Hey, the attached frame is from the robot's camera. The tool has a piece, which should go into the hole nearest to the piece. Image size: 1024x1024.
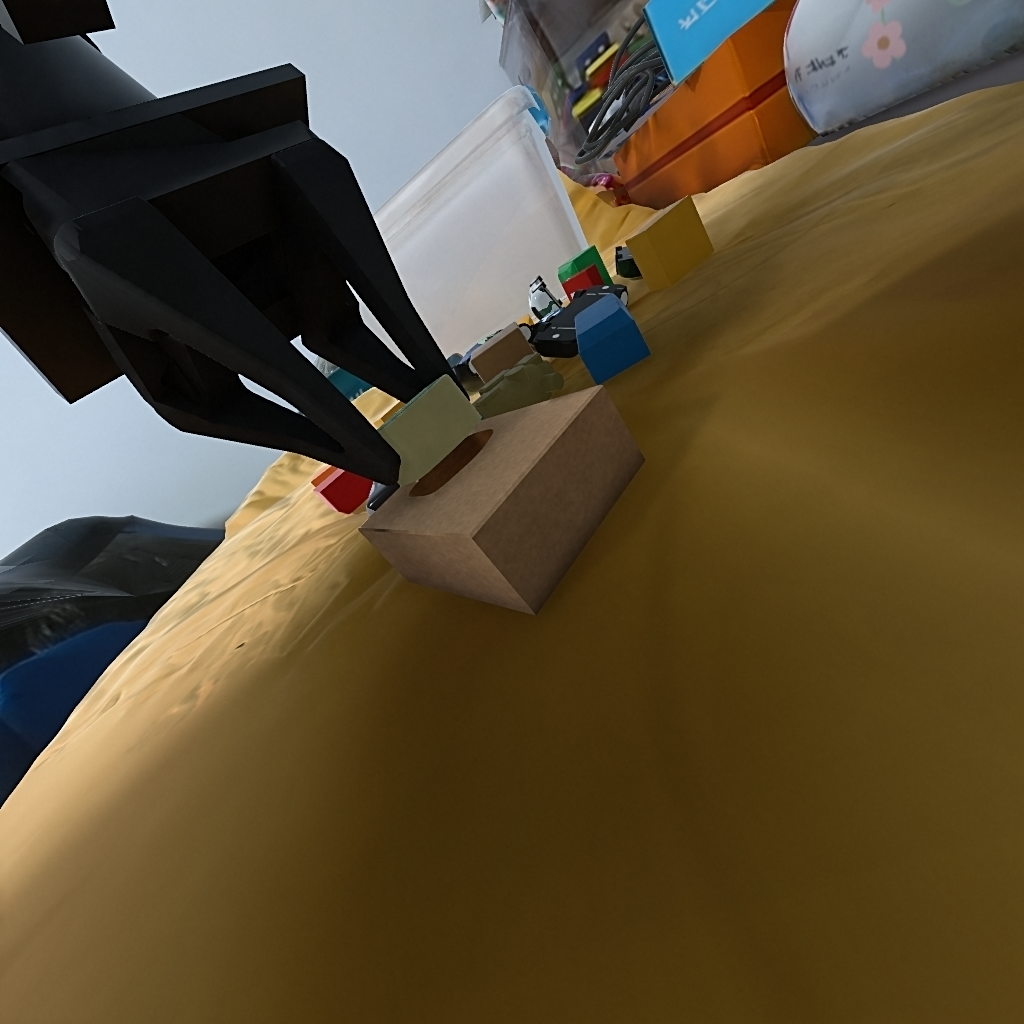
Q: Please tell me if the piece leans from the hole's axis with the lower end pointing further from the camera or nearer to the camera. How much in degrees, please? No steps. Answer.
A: 5 deg nearer
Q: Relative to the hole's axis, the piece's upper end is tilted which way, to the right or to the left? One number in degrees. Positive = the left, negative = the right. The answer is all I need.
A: 2
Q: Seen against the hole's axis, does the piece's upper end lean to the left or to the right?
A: Left
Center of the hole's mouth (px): [451, 462]
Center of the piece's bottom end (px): [441, 450]
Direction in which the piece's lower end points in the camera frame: [0.60, 0.72, 0.34]
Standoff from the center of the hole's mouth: 4.8 mm
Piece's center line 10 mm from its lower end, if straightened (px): [420, 423]
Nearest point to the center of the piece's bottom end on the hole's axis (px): [441, 449]
